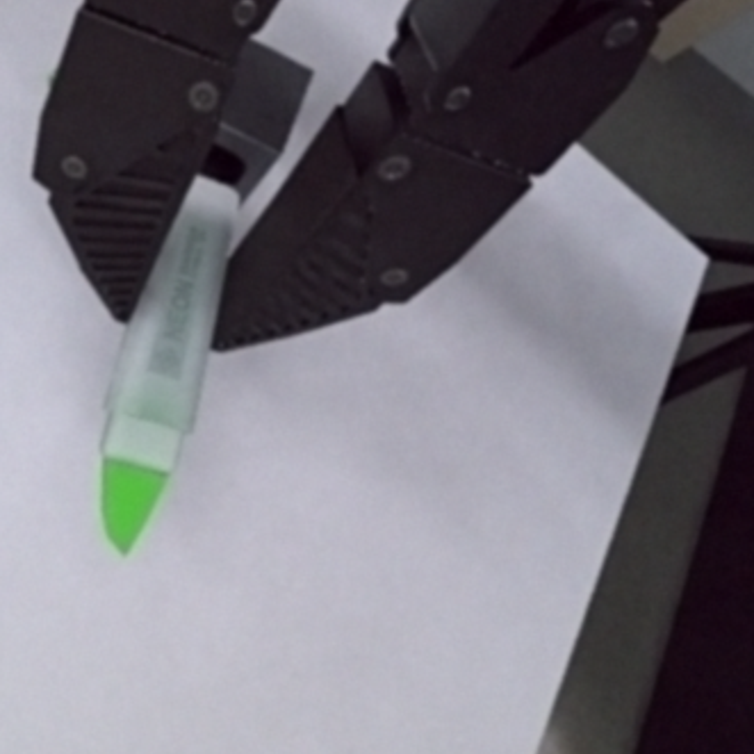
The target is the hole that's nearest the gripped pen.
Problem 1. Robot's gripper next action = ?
Swing the gripped pen's rear end 9 deg left, pivoting on its leading end. Move the gripped pen 3.1 mm left and 5.9 mm closer to the camera. Then push it straight in.
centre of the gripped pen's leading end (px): [203, 188]
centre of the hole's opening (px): [207, 159]
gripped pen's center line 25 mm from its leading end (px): [187, 254]
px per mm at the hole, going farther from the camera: 2.1
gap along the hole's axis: 6.8 mm
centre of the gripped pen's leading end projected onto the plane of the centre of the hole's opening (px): [210, 173]
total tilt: 9 deg
